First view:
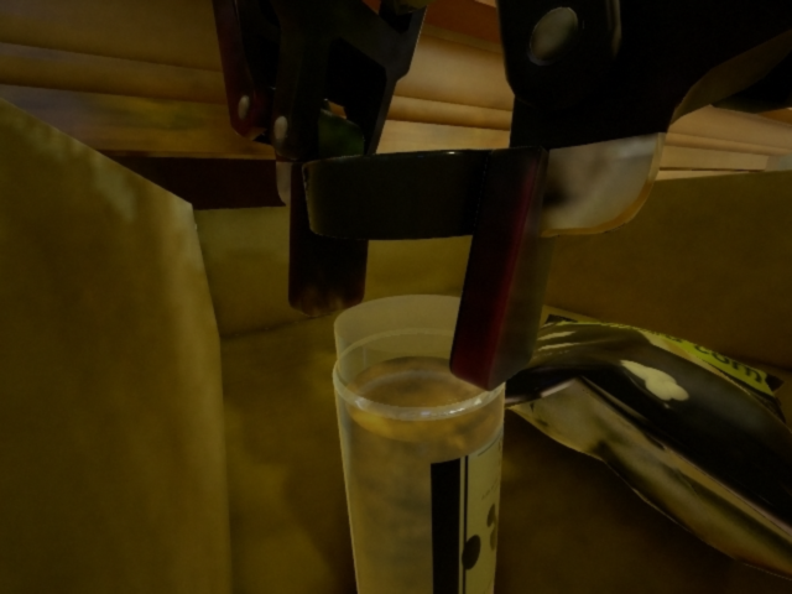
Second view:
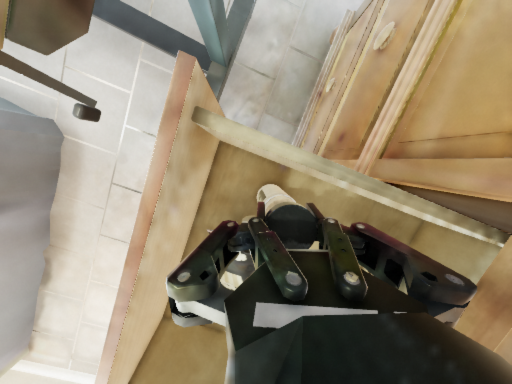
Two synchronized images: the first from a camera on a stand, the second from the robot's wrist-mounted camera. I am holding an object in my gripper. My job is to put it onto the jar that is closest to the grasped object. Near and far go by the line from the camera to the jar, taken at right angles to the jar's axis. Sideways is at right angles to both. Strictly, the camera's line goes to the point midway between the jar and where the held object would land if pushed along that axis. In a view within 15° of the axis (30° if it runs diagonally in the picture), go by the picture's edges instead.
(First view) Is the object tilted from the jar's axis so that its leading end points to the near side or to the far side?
Far side
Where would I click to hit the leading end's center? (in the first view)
[414, 220]
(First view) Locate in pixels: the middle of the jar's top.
[416, 315]
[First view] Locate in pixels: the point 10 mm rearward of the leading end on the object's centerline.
[412, 171]
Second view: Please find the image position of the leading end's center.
[287, 225]
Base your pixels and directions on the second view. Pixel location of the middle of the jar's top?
[282, 217]
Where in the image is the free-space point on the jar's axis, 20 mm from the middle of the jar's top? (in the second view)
[287, 225]
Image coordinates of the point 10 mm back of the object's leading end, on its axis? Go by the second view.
[290, 229]
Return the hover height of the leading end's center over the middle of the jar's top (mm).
22.3
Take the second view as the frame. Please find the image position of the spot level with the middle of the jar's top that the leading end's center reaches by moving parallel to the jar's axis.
[282, 217]
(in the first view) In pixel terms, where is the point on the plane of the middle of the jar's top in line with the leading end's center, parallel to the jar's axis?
[416, 316]
